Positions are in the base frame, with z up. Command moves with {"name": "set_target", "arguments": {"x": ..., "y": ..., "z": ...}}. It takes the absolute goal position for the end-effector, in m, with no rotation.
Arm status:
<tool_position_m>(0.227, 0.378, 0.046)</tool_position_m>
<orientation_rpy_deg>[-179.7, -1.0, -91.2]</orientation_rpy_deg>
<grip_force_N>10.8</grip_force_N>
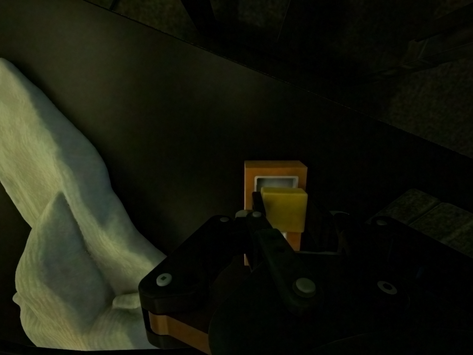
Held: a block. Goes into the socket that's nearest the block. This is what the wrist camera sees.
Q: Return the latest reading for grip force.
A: 10.8 N
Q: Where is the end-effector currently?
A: (0.227, 0.378, 0.046)
